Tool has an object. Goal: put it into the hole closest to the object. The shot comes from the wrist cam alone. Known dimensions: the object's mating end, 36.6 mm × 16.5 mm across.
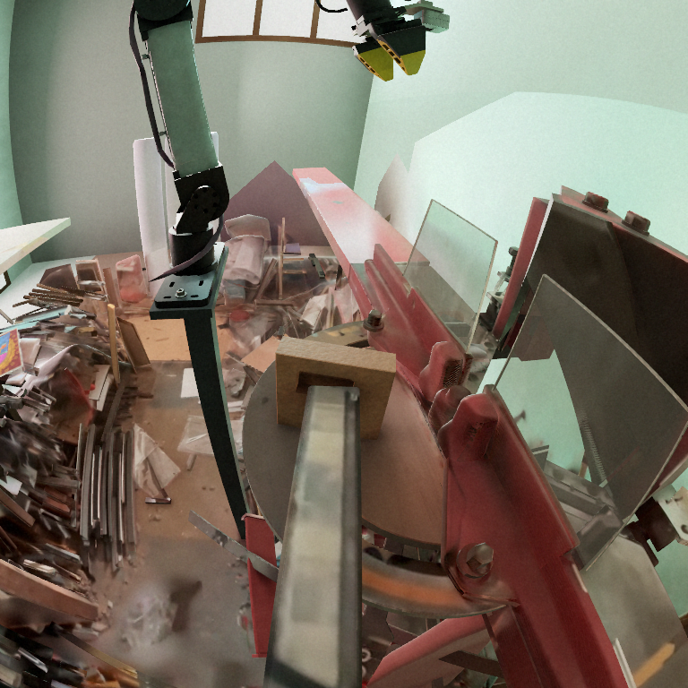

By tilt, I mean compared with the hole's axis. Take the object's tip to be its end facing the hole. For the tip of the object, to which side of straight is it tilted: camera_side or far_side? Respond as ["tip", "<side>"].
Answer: ["tip", "far_side"]
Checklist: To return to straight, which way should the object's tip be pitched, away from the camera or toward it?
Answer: The tip should be pitched 5° toward the camera.
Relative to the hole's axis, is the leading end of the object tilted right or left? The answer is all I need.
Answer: left
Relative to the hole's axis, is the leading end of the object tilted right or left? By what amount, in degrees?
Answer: left, 8 degrees
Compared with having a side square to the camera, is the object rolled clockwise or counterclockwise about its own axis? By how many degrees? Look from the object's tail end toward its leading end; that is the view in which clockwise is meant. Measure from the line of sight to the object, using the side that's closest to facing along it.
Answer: clockwise, 4 degrees
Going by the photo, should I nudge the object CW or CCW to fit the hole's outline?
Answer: Nudge it 2° CW.
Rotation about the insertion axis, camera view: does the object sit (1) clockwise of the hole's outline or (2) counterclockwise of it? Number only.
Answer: 2
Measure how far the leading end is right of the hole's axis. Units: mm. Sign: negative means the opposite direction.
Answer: 7.6
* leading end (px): [333, 395]
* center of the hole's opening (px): [324, 386]
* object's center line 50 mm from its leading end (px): [334, 448]
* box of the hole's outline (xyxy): [295, 370, 354, 401]
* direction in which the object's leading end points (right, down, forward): [-0.04, -0.52, 0.85]
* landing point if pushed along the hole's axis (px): [334, 390]
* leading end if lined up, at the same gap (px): [322, 391]
